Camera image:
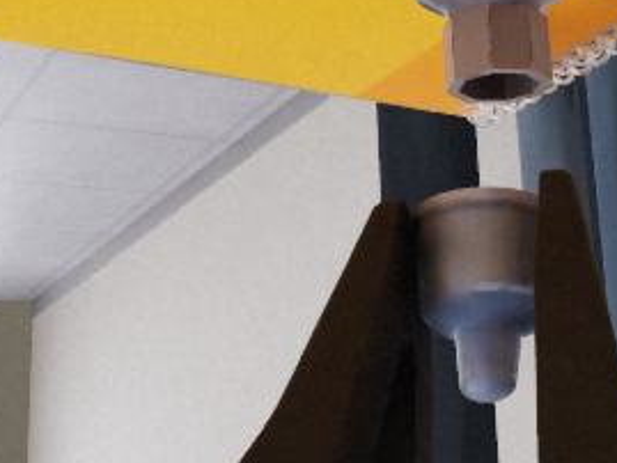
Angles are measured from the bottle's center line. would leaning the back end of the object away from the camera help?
yes

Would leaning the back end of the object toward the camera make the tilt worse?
Yes

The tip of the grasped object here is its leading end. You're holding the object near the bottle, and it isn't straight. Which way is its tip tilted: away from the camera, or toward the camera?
away

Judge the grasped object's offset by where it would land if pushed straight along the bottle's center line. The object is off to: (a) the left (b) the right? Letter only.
a

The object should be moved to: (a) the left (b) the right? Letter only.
b

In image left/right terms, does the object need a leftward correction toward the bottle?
No

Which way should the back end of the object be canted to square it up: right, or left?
It should be canted right.

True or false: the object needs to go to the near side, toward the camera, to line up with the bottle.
True

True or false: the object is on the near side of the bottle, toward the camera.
False
